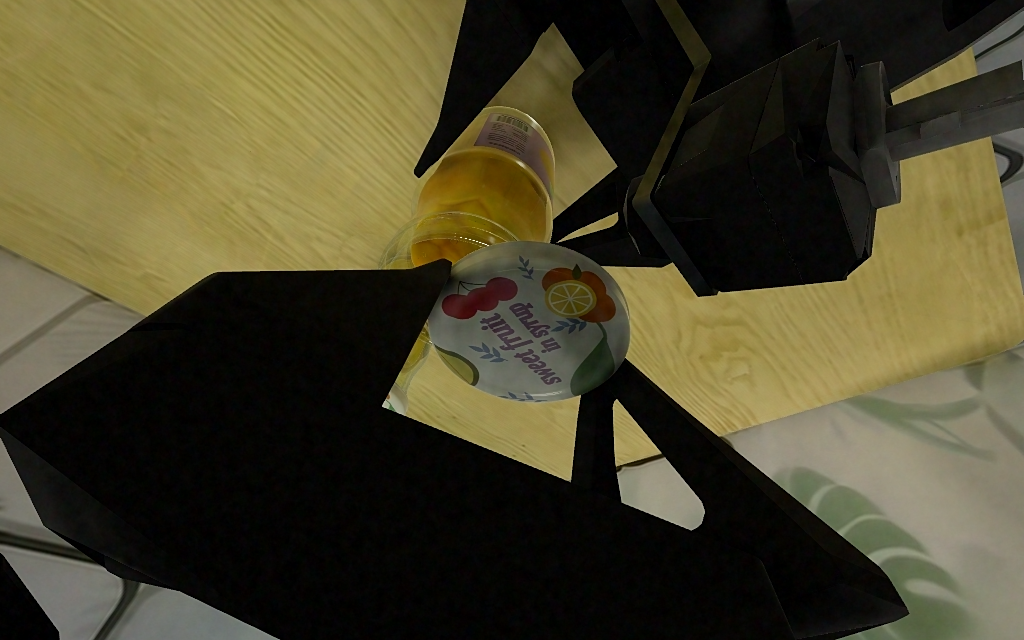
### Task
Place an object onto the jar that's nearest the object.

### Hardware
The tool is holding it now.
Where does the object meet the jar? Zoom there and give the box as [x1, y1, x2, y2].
[340, 0, 960, 620]
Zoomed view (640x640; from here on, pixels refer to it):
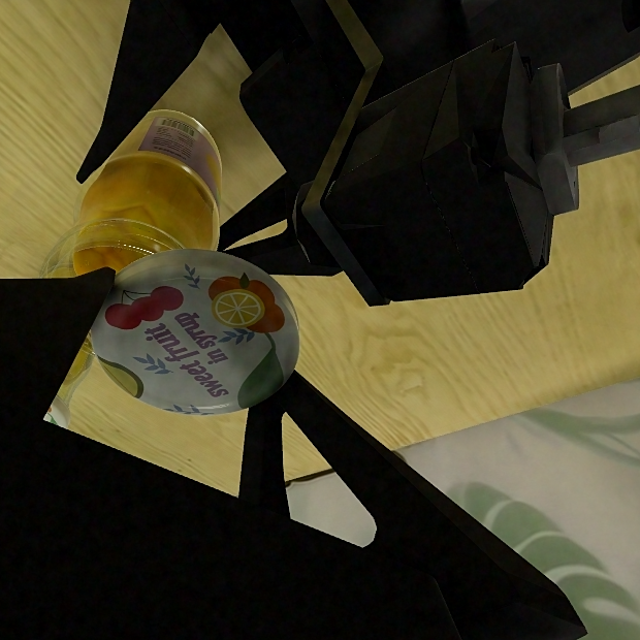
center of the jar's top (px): (119, 312)
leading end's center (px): (194, 335)
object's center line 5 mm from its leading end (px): (193, 347)
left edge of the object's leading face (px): (95, 313)
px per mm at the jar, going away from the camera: 2.3
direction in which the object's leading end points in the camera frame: [0.11, -0.67, 0.73]
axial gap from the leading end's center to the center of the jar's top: 10.4 mm
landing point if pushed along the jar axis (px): (196, 313)
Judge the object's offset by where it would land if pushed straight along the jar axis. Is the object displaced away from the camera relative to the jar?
No
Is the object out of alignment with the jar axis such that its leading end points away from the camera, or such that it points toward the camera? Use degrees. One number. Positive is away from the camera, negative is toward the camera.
1
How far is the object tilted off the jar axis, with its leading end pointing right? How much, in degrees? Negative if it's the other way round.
1
